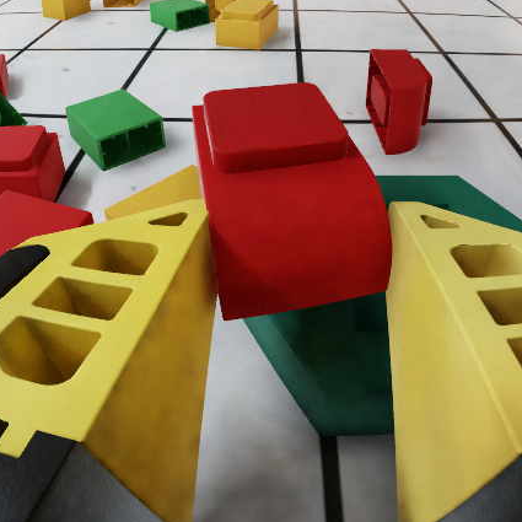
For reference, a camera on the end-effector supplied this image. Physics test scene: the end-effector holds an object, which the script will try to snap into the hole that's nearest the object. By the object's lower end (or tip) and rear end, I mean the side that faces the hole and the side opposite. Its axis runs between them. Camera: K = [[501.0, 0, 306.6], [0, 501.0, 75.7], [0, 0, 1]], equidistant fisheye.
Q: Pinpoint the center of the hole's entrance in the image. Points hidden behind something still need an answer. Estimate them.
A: x=410, y=259

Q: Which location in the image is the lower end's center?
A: x=279, y=225

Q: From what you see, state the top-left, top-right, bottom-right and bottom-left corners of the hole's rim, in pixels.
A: x=344, y=204, x=448, y=204, x=491, y=324, x=355, y=331

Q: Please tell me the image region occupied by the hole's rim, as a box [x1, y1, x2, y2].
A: [344, 204, 491, 331]

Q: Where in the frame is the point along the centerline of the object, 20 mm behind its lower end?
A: x=279, y=149

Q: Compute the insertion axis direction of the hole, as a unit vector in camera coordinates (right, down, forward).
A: [-0.03, 0.92, 0.39]

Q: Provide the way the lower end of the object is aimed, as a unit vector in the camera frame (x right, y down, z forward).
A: [-0.02, 0.91, 0.41]

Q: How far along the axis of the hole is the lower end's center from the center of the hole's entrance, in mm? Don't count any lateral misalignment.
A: 22 mm

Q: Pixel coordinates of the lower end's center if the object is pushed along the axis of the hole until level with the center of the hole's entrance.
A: x=280, y=292

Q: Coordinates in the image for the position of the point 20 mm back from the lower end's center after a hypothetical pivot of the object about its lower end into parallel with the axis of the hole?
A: x=279, y=148

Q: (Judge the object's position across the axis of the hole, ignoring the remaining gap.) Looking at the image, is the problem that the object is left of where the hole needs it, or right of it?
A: It's left of it.

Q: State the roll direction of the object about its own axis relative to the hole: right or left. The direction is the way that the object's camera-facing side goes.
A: right

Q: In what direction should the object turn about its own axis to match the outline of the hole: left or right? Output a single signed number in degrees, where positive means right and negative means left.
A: -16

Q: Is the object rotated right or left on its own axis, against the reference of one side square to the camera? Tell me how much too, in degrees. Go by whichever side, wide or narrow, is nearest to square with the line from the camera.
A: right, 13°

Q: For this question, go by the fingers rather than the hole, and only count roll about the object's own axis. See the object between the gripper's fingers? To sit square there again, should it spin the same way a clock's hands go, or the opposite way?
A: It should spin the same way as a clock's hands, by 16°.

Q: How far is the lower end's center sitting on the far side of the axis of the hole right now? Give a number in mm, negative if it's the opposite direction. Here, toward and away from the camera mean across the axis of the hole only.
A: -17

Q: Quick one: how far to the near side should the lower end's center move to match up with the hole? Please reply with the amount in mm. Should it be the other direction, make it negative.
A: -17
